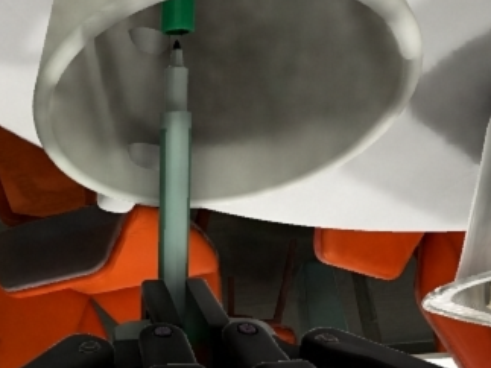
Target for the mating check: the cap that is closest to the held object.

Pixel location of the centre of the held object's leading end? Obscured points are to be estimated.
[176, 40]
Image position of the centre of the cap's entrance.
[177, 32]
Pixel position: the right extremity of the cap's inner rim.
[189, 31]
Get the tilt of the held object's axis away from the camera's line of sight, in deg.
78 deg
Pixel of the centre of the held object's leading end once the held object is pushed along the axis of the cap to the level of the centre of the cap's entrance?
[177, 30]
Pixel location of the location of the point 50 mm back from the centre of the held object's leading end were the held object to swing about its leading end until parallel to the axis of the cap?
[173, 203]
